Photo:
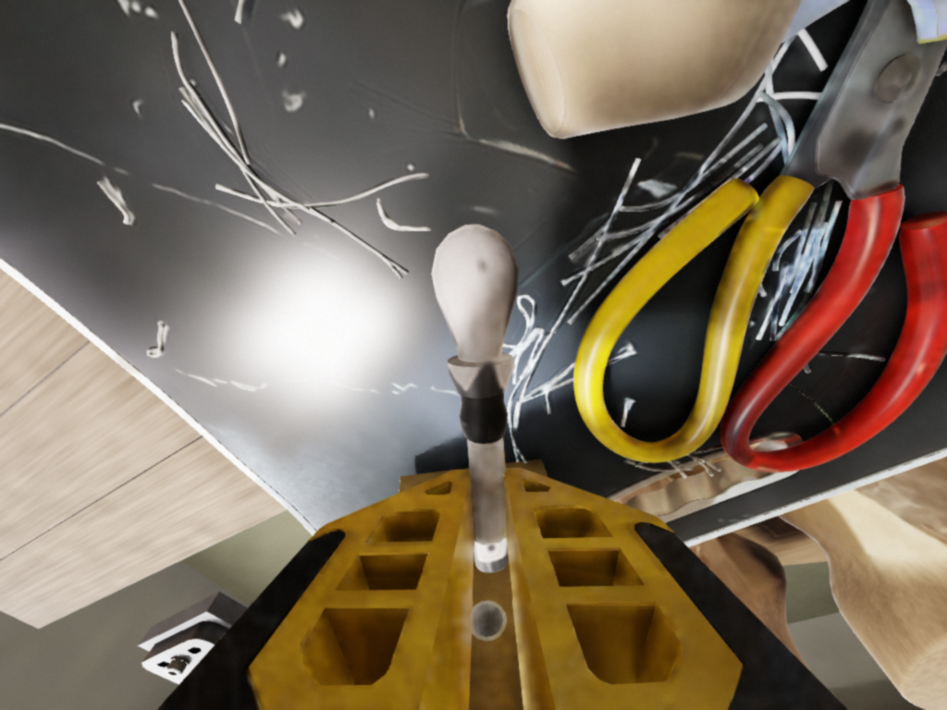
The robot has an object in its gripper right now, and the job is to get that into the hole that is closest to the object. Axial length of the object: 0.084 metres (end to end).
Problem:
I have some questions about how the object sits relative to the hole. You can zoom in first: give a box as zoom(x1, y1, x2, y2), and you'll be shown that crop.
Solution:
zoom(430, 400, 710, 680)
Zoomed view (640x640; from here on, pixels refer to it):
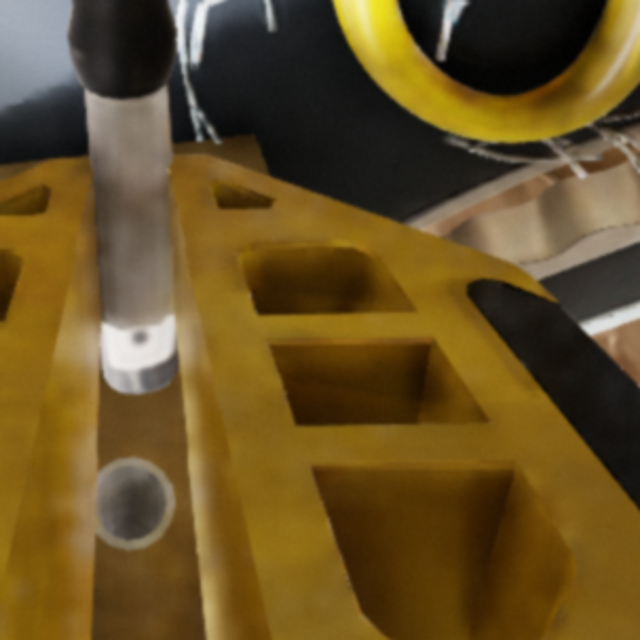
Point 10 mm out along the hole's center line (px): (126, 459)
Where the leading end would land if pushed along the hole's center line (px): (151, 524)
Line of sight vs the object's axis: 43 deg
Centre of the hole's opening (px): (130, 501)
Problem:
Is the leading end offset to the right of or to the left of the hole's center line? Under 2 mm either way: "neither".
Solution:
Right
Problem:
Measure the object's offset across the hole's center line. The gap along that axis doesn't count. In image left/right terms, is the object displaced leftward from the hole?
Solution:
No
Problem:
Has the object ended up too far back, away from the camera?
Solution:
No
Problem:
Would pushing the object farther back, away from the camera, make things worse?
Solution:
No
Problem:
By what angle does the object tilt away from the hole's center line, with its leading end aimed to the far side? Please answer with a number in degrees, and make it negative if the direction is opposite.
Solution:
-11
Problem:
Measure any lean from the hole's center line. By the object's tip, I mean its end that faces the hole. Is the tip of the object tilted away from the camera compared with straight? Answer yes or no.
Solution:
no
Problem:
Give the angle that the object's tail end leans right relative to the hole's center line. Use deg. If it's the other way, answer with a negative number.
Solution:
1
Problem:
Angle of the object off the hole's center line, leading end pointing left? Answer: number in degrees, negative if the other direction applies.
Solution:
1
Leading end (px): (141, 379)
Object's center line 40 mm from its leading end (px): (126, 63)
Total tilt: 11 deg
